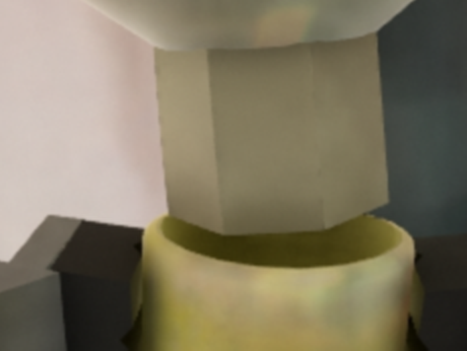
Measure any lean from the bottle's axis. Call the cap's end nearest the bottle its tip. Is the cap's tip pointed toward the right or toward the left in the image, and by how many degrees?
Toward the right, 7°
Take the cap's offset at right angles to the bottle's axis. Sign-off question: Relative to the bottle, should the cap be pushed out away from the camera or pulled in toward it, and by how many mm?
Out away from the camera, 1.6 mm
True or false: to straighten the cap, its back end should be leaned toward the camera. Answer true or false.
false
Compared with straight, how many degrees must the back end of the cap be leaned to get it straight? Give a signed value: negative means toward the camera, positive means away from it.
+4°
